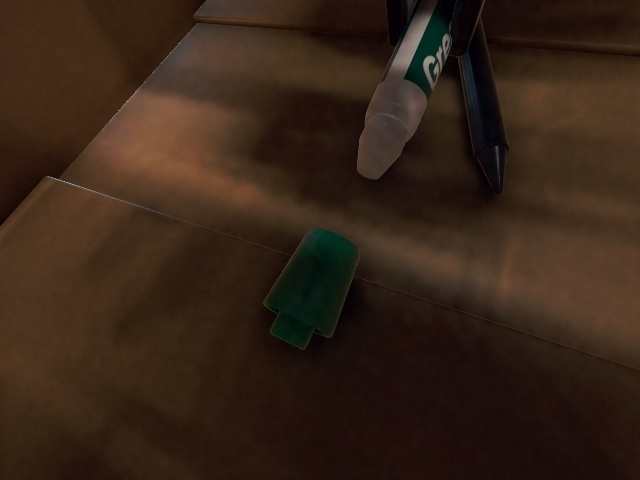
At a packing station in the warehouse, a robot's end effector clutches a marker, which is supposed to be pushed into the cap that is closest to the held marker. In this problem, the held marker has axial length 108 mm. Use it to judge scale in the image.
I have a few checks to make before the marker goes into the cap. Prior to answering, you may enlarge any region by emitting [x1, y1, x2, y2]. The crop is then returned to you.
[230, 60, 490, 320]
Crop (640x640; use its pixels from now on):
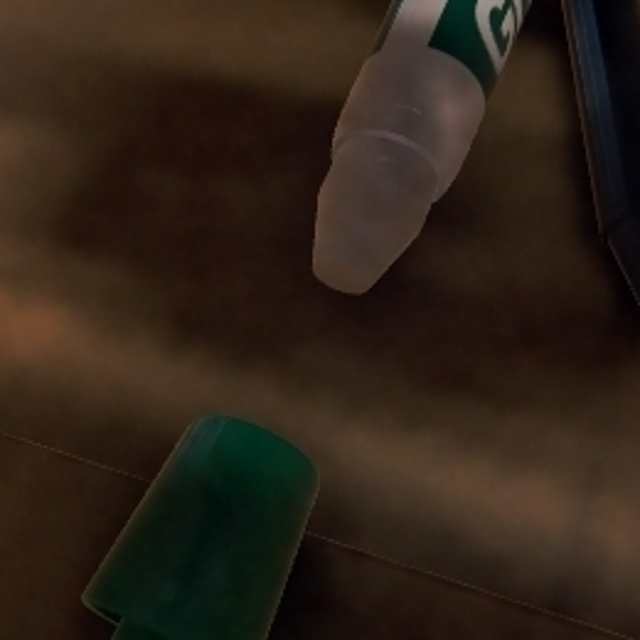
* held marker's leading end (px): (340, 277)
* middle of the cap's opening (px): (254, 454)
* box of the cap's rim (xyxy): [196, 417, 315, 487]
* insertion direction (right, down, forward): [-0.42, 0.84, -0.35]
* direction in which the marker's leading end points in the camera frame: [-0.41, 0.90, -0.14]
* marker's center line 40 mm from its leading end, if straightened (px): (435, 80)
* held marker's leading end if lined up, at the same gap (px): (345, 265)
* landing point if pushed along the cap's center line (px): (251, 461)
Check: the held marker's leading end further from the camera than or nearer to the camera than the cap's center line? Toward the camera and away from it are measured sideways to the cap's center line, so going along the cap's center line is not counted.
further
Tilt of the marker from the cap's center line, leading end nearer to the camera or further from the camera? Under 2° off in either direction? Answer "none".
further
